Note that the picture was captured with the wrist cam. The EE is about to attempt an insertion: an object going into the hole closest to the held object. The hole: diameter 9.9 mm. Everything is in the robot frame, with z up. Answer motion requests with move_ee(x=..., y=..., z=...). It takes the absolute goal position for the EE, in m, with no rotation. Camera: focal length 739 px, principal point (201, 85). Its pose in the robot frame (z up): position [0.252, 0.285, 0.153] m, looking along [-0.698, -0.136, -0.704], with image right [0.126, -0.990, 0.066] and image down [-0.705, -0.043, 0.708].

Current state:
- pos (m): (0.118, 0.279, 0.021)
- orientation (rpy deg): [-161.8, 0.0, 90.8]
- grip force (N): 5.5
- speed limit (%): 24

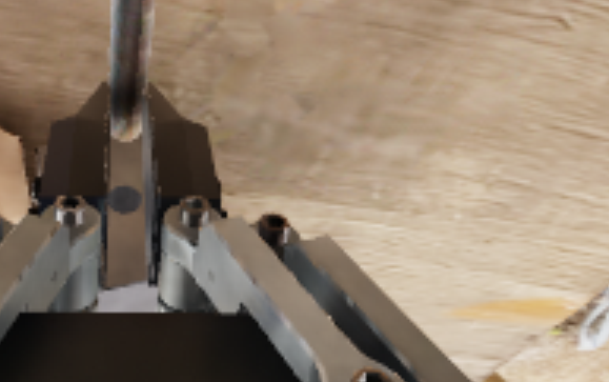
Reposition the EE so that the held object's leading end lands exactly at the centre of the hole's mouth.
move_ee(x=0.090, y=0.277, z=0.023)
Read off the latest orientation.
[-161.8, 0.0, 90.8]
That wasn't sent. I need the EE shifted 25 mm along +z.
move_ee(x=0.118, y=0.279, z=0.046)
